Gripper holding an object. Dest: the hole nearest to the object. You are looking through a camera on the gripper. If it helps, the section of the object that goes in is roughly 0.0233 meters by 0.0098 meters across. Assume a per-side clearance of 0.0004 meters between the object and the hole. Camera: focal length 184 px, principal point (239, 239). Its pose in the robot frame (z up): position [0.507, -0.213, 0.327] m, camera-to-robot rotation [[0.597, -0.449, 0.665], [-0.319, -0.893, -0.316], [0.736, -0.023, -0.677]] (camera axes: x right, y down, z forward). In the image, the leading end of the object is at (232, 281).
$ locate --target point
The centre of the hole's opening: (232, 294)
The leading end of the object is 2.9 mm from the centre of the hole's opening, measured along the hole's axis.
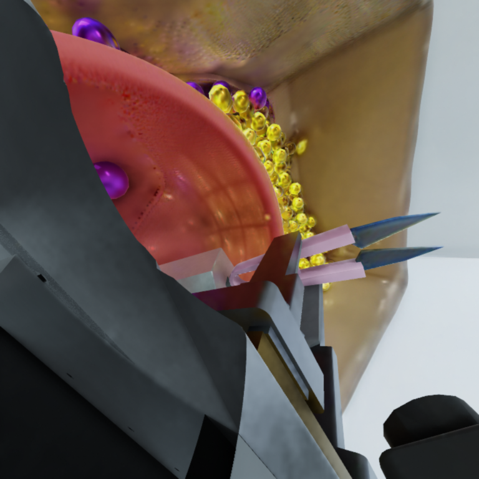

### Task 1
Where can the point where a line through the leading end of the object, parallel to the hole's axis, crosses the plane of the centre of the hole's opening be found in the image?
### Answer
(228, 282)

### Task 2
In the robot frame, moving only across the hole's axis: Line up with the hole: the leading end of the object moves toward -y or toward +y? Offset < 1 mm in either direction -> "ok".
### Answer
-y

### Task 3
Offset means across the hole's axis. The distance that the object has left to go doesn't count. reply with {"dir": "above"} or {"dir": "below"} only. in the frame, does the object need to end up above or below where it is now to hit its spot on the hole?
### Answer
{"dir": "below"}

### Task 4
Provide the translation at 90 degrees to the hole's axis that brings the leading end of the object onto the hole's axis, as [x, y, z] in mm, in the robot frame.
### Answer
[-2.3, -8.3, 1.6]

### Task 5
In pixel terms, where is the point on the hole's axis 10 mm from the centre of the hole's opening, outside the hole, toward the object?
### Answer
(246, 290)

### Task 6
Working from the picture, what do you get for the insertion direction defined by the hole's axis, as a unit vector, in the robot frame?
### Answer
[-0.57, 0.00, -0.82]

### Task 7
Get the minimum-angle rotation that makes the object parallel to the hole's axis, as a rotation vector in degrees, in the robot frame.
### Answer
[7, 14, -5]

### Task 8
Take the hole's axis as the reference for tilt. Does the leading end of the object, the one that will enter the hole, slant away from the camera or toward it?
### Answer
away

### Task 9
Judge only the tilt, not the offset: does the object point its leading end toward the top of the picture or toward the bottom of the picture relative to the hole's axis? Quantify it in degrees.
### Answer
1 degree up

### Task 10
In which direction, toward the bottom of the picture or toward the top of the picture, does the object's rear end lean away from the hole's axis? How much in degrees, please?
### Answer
1 degree down

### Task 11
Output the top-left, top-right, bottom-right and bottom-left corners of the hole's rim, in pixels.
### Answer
(227, 275), (238, 302), (237, 312), (225, 284)

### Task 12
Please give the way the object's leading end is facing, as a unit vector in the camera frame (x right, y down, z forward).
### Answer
[-0.84, 0.30, 0.44]

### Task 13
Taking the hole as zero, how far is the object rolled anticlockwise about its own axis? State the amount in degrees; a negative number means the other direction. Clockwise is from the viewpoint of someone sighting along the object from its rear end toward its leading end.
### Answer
1

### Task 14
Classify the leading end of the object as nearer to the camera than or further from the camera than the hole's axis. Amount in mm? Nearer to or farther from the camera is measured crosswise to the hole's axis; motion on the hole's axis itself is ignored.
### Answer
Hard to tell from this view: probably between 7 mm nearer and 4 mm further. A closer look or another angle would help.

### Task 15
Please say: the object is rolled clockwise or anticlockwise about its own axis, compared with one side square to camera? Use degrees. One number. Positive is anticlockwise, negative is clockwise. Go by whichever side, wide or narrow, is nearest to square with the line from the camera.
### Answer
32

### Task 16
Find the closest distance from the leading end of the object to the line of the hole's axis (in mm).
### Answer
9
